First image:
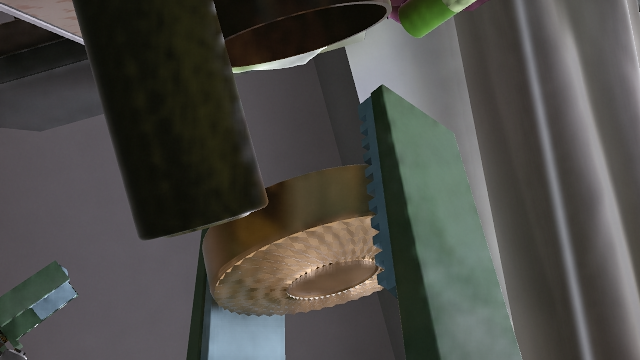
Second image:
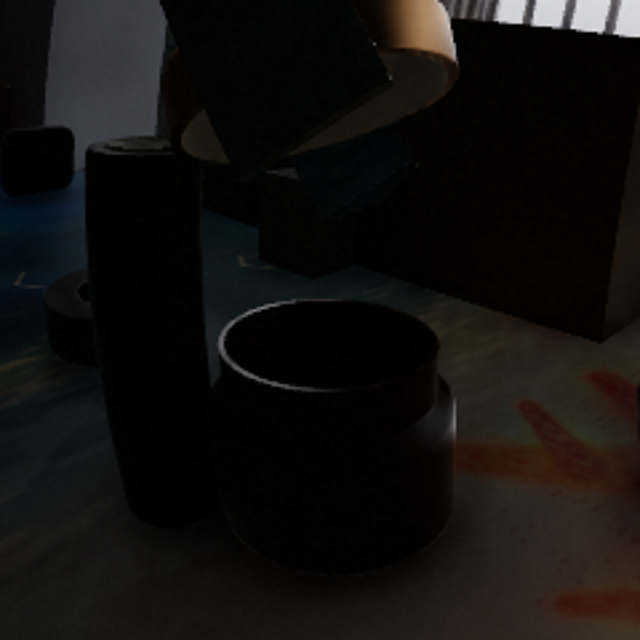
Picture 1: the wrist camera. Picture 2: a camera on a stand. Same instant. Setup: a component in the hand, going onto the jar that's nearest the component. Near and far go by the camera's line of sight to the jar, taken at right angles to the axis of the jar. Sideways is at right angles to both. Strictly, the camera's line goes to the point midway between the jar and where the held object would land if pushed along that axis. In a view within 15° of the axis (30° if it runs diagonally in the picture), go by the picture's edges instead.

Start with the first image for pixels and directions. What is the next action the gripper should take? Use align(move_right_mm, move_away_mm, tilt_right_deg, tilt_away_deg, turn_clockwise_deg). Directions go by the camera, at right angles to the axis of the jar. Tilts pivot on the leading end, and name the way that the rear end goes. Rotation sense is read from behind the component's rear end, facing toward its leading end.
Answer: align(6.5, -0.3, -1, 28, 0)
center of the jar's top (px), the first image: [295, 37]
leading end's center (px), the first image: [318, 225]
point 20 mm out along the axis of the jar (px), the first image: [318, 120]
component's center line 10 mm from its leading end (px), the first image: [329, 264]
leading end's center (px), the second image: [315, 113]
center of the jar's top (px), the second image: [328, 338]
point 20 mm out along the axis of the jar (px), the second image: [329, 239]
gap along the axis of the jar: 0.0438 m
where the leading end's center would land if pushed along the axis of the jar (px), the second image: [306, 347]
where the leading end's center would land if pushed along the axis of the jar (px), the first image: [269, 45]
